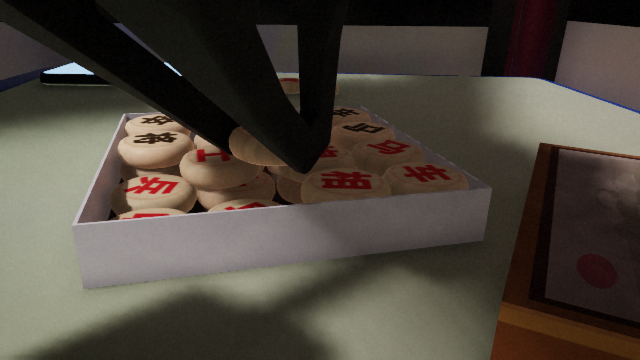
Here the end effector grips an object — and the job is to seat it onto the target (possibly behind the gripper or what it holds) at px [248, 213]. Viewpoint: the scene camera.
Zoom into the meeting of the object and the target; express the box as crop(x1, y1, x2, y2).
crop(180, 50, 390, 260)
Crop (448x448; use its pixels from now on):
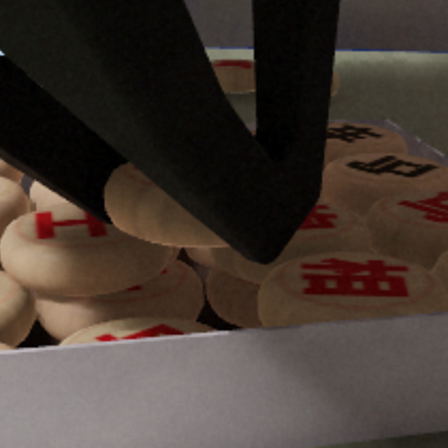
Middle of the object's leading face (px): [200, 224]
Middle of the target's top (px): [145, 347]
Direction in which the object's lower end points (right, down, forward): [-0.04, 0.94, 0.34]
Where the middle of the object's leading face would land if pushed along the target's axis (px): [201, 310]
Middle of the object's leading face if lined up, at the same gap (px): [142, 255]
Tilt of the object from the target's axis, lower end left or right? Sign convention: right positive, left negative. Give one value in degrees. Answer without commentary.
-1
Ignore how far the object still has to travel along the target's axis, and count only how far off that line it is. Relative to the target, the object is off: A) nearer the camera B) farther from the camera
B
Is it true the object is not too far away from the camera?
No
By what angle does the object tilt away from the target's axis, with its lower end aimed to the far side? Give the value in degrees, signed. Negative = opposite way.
-1
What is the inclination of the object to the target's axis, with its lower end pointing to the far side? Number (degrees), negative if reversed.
-1
